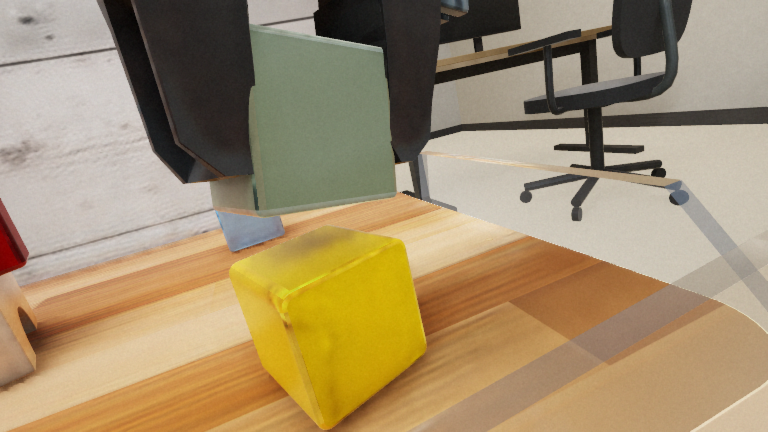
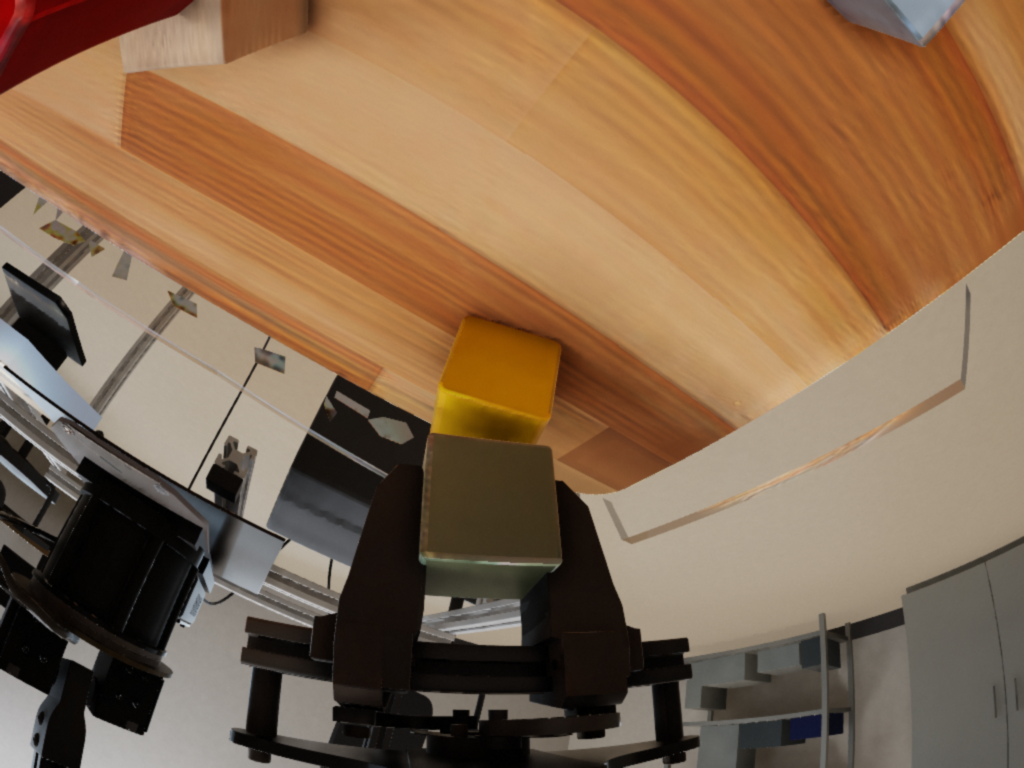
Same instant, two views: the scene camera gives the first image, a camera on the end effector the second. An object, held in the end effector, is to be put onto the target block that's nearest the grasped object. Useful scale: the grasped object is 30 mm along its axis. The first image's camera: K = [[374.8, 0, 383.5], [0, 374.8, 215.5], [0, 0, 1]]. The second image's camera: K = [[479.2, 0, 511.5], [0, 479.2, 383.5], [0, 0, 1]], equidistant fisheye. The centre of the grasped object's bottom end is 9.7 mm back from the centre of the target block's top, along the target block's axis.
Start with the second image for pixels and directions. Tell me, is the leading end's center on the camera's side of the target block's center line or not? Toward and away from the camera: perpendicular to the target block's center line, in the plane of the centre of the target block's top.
yes

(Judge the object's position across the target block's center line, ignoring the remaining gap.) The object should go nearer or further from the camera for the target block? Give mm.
Further, 1 mm.

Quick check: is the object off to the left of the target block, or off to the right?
It's off to the right.

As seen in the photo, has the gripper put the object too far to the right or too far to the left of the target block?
It has put it too far to the right.

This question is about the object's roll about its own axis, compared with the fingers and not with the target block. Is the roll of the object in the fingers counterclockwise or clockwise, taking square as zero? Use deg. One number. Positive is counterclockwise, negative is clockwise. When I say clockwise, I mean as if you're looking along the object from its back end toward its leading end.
-1

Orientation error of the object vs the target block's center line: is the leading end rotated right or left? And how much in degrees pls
left, 12 deg

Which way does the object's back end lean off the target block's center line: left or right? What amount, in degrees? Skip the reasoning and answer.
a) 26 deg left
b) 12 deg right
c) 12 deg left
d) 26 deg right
b

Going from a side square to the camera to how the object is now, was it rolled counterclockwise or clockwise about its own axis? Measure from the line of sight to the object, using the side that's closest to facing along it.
clockwise
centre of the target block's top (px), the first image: (311, 250)
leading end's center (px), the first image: (302, 206)
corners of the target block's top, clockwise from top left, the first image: (226, 264), (330, 221), (403, 235), (279, 298)
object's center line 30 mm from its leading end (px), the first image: (288, 59)
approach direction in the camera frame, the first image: [0.21, 0.94, 0.28]
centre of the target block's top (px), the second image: (482, 437)
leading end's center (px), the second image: (480, 468)
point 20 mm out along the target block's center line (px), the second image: (465, 503)
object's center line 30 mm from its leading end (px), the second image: (481, 582)
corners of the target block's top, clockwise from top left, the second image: (437, 389), (548, 422), (519, 477), (426, 450)
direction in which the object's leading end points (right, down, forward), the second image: [-0.04, -0.76, 0.65]
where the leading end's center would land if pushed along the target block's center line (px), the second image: (487, 437)
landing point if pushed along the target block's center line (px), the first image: (314, 247)

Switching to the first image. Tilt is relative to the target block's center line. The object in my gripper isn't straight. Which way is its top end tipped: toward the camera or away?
Away from the camera.

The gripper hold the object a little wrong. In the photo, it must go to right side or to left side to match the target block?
Left side

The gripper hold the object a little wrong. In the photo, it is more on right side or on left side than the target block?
Right side
